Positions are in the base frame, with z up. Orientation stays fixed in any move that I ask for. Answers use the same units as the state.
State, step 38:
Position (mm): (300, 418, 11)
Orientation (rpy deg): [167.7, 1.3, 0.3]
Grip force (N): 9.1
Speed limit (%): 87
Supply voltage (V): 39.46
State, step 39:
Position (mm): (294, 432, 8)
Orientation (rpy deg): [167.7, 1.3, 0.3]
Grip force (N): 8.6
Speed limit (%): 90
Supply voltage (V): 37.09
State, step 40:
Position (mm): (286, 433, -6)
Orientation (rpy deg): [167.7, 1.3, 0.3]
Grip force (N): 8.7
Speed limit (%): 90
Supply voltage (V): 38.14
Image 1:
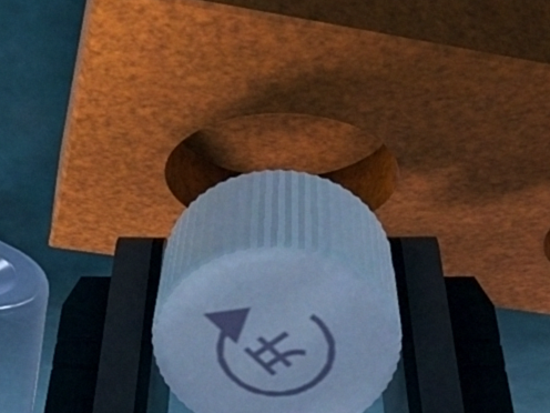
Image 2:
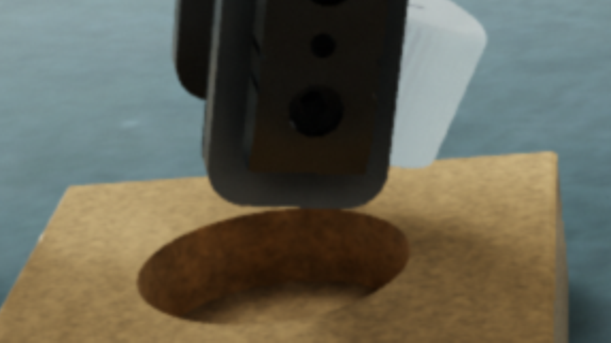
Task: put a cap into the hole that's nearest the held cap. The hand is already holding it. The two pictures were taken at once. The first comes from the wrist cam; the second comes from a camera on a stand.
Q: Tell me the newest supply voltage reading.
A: 38.14 V
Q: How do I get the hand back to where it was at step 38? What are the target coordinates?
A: (300, 418, 11)
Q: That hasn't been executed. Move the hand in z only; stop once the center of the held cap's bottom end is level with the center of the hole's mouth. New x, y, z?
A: (286, 433, -26)
